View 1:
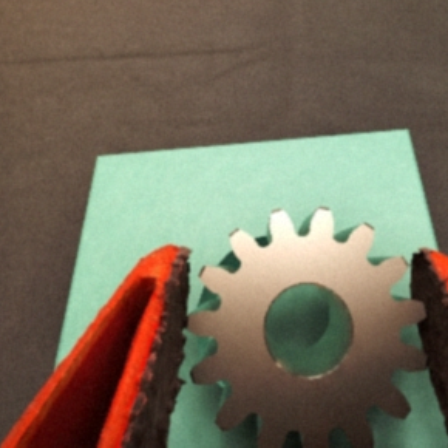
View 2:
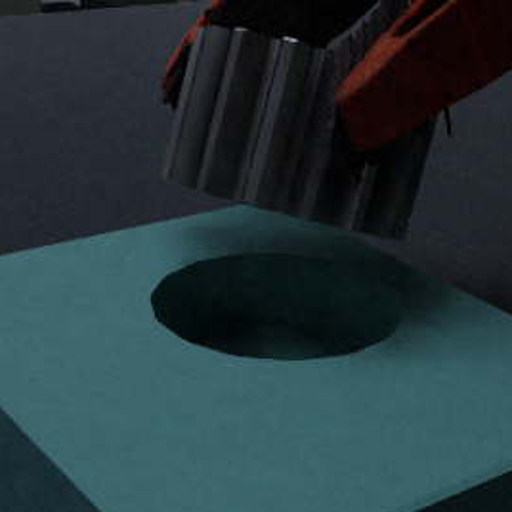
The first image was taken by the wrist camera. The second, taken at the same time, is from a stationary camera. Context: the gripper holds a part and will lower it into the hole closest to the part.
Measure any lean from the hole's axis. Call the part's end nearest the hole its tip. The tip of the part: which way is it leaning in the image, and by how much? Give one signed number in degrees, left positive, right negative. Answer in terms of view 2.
12°
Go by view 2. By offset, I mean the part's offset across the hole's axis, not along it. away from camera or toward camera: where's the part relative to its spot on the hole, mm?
away from camera, 6.2 mm
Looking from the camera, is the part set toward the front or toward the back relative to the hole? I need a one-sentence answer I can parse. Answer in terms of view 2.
It is set toward the back.
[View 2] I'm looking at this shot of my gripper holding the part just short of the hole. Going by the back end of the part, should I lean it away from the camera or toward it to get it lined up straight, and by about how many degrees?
Toward the camera, 18°
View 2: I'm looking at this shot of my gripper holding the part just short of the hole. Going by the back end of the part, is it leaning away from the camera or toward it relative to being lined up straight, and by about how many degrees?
Away from the camera, 18°
